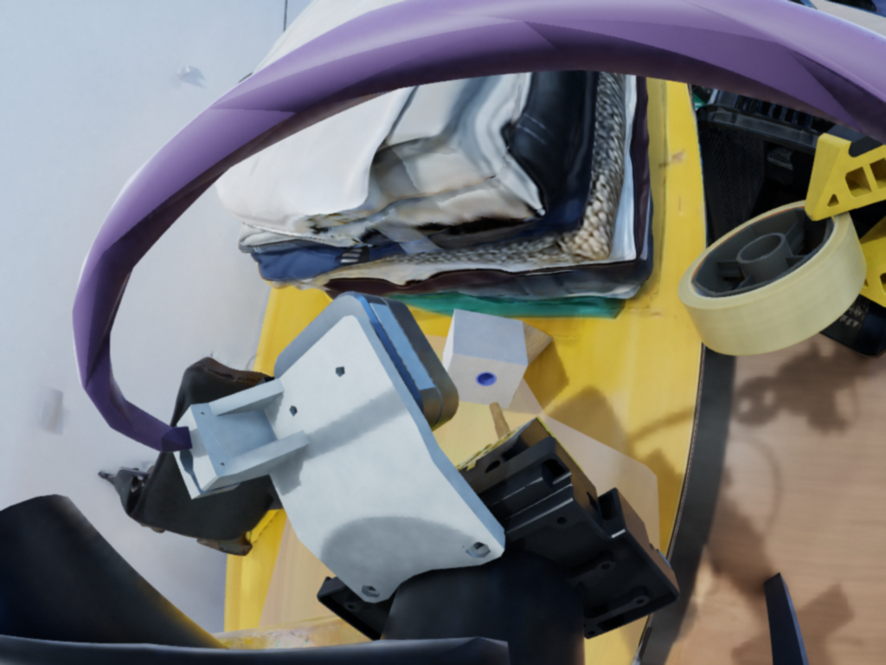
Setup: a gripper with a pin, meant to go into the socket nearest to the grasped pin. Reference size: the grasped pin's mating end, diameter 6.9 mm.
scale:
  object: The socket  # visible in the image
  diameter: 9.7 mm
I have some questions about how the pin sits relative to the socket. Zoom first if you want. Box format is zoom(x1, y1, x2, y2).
zoom(440, 350, 540, 450)
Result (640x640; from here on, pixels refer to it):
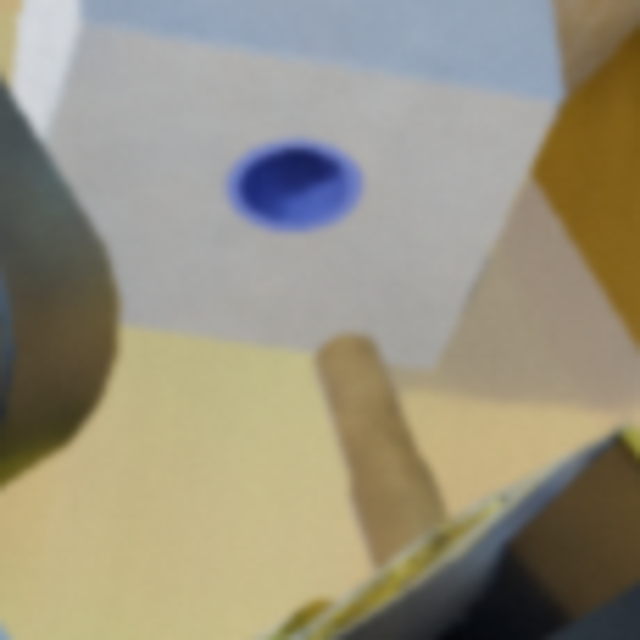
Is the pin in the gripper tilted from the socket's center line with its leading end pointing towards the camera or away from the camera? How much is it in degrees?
2° towards
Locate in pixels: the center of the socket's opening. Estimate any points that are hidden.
(294, 186)
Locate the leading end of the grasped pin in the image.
(343, 350)
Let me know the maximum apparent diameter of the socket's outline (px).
110
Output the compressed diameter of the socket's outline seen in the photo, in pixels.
74
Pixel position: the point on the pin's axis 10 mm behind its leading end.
(376, 444)
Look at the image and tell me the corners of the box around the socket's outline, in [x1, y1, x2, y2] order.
[239, 149, 349, 223]
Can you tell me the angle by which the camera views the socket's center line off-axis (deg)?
47
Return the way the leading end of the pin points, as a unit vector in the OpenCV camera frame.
[-0.19, -0.66, 0.73]
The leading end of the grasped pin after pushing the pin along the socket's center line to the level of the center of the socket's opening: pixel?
(335, 167)
